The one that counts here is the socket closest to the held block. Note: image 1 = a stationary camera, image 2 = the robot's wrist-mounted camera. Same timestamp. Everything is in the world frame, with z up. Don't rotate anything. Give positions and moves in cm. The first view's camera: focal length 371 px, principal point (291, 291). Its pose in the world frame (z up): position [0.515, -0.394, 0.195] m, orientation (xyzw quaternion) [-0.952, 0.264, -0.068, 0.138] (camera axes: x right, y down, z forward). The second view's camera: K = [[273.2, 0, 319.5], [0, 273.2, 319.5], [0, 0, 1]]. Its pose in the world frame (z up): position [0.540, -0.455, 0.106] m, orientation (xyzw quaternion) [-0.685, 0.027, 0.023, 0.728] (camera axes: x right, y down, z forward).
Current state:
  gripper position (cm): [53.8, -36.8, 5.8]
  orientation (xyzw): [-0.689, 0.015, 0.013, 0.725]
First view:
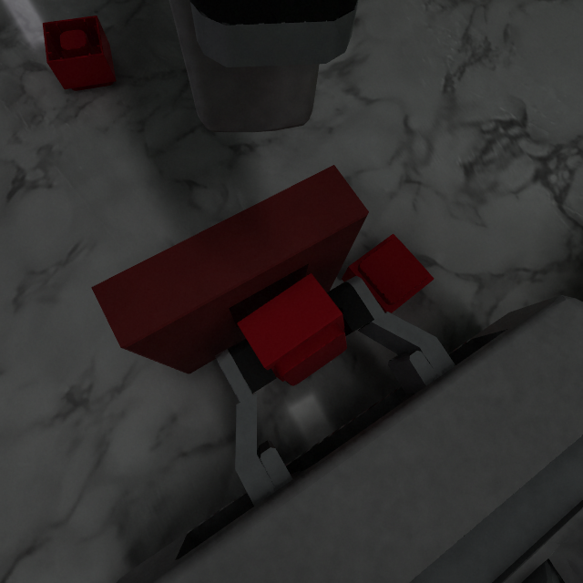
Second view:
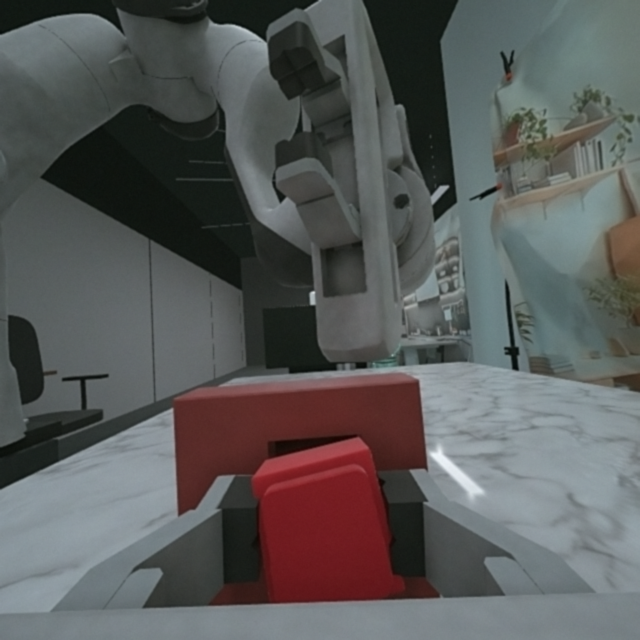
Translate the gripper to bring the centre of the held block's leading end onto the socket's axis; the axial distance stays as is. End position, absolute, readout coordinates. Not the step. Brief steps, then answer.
Now at [53.8, -36.8, 5.8]
Move by [-0.2, 0.0, 0.1]
x: 53.8 - 0.2 = 53.6
y: -36.8 + 0.0 = -36.8
z: 5.8 + 0.1 = 5.9
Final answer: [53.6, -36.8, 5.9]
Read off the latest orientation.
[-0.689, 0.015, 0.013, 0.725]
